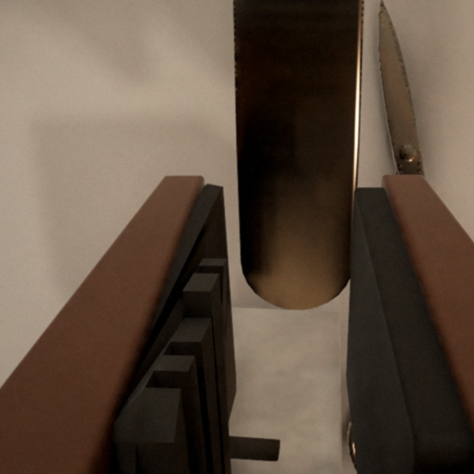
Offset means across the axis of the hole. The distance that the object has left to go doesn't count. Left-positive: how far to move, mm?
9.4 mm
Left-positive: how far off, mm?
-9.4 mm
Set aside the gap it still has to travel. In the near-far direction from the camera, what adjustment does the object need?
Move it nearer the camera.
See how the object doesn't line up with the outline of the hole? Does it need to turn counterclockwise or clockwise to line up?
clockwise
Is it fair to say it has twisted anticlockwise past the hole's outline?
Yes
